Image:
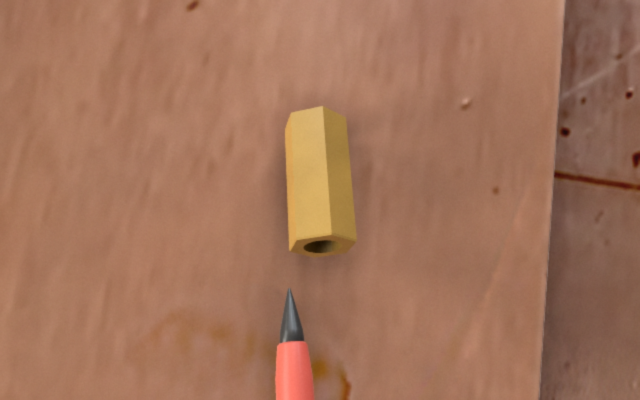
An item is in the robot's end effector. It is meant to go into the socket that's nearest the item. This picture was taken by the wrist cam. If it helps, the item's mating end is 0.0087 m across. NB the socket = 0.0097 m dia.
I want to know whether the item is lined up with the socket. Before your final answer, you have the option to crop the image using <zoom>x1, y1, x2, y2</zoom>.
<zoom>150, 170, 380, 400</zoom>
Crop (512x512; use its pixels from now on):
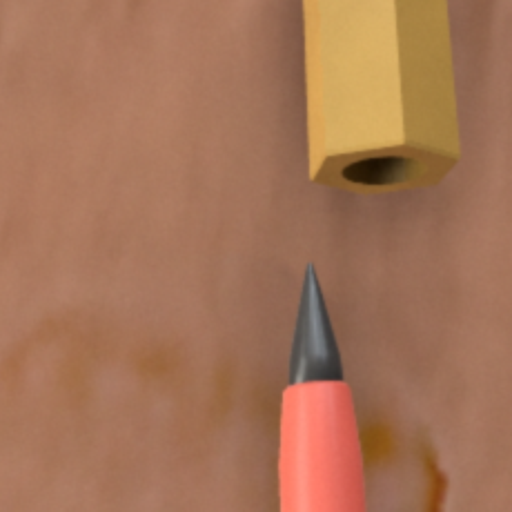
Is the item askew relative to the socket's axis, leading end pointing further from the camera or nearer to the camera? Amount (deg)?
0°
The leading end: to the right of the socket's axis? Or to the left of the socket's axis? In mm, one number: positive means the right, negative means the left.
-8.9
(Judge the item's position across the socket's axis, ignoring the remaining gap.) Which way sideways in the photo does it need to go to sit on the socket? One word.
right
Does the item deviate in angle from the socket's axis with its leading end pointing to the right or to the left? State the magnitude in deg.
1° left
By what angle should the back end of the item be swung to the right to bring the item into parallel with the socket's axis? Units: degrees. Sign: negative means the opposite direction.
-1
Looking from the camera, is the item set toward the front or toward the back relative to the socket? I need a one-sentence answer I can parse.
It is set toward the back.
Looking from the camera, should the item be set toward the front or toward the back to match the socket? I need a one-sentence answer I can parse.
It should be set toward the front.
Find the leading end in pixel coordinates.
x=309, y=263
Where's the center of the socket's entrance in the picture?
x=384, y=171
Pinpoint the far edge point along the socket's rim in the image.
x=383, y=184
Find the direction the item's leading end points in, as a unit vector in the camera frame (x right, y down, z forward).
[-0.08, -0.92, 0.39]
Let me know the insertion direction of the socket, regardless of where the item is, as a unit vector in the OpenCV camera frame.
[-0.06, -0.91, 0.40]
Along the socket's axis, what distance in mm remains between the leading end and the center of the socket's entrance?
9.4 mm
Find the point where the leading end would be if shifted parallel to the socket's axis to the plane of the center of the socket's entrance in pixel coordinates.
x=307, y=184
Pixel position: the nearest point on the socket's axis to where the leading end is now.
x=389, y=251
